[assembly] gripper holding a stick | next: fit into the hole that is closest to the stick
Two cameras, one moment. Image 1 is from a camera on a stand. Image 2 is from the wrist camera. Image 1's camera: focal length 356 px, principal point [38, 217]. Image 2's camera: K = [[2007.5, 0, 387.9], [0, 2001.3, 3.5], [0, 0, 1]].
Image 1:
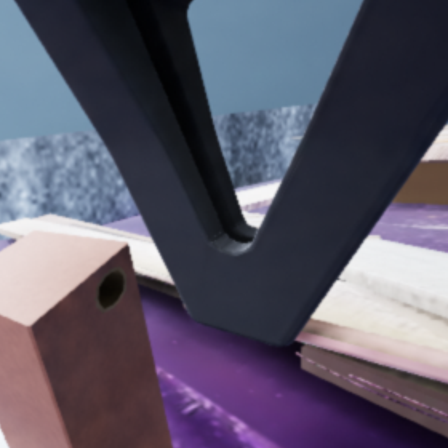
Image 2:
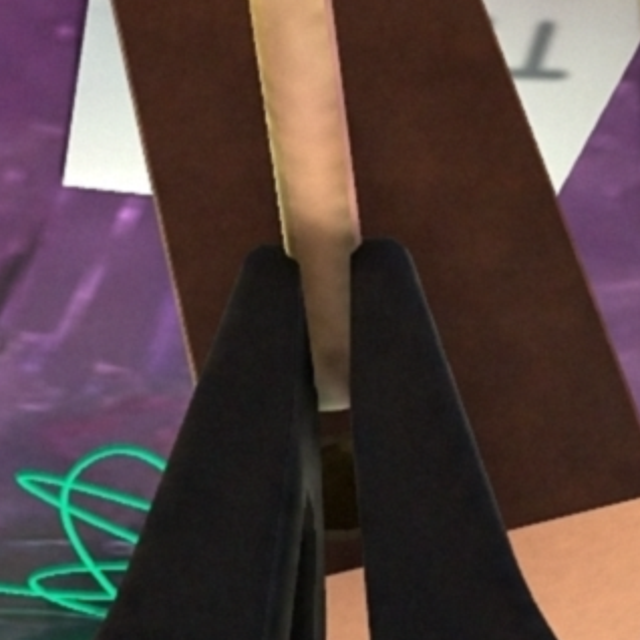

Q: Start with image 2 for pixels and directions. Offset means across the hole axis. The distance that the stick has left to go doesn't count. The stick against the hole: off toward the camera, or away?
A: toward the camera
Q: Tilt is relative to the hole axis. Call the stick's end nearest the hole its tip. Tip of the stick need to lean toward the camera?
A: No
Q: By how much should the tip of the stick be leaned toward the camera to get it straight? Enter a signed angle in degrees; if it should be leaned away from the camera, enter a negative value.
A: -3.0°
